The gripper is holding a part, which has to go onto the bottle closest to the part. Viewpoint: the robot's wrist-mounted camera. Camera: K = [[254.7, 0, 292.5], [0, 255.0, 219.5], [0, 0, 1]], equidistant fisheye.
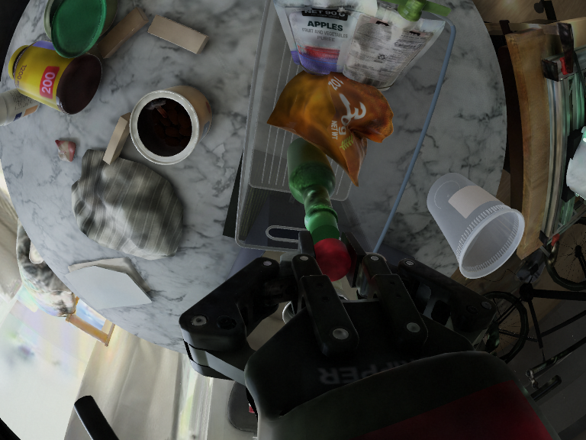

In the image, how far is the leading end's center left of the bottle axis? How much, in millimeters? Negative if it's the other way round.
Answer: +0.4
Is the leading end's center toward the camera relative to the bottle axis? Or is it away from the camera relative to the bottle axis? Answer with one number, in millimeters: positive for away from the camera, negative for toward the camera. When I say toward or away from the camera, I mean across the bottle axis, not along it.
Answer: -4.7
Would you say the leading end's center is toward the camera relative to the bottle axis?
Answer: yes
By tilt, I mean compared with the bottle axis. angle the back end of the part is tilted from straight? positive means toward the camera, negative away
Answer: +6.3°
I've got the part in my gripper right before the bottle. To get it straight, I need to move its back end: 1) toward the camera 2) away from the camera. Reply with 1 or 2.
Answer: 2
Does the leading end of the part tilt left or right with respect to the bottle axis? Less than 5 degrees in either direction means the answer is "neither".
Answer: neither
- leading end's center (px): (328, 254)
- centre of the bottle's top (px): (325, 236)
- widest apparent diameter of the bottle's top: 30 px
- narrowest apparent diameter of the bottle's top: 23 px
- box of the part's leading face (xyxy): [309, 237, 346, 269]
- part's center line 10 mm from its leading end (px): (331, 263)
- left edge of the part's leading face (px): (309, 258)
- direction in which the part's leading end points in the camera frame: [-0.06, -0.46, 0.88]
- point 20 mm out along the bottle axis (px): (329, 255)
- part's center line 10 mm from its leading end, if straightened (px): (330, 265)
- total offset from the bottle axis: 4.7 mm
